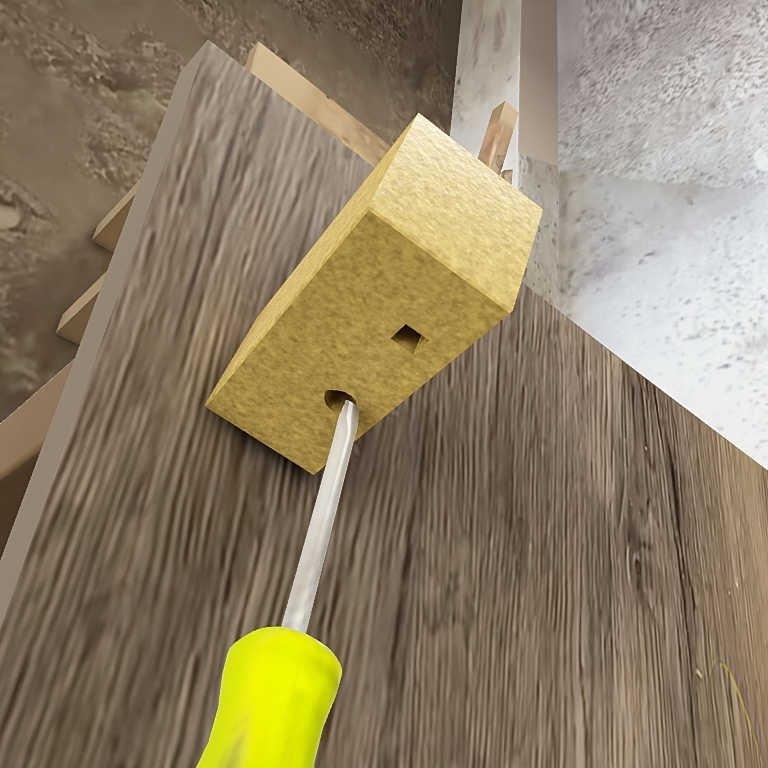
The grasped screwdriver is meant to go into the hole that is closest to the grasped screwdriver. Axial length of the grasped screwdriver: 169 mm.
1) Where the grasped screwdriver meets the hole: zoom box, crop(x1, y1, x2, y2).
crop(280, 380, 400, 500)
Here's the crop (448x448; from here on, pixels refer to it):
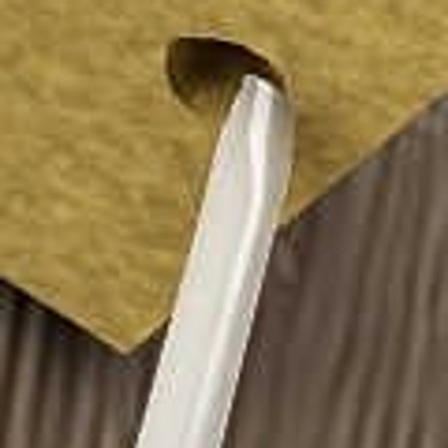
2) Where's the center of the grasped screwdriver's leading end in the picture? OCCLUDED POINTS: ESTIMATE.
(271, 93)
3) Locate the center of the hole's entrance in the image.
(226, 84)
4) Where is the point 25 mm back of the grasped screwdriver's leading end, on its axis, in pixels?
(205, 344)
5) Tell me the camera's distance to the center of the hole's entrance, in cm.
22.2 cm
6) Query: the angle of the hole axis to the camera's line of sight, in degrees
52°
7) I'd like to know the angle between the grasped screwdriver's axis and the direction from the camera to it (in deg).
42°
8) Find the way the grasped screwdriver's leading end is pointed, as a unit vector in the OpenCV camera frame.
[0.14, -0.62, 0.77]
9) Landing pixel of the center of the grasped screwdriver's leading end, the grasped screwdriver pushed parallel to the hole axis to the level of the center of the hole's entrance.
(275, 85)
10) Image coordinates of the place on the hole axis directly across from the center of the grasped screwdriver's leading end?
(223, 92)
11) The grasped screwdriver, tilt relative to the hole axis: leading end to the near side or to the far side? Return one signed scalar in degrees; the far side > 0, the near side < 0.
11
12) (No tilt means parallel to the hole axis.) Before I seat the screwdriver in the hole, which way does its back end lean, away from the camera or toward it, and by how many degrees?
Toward the camera, by 11 degrees.
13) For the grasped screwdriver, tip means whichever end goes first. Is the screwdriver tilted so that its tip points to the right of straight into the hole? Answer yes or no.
no
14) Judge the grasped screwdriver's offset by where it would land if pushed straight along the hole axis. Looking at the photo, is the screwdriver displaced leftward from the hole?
No
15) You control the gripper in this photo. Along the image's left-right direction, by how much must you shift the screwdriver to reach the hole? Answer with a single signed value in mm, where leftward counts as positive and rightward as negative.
+3 mm
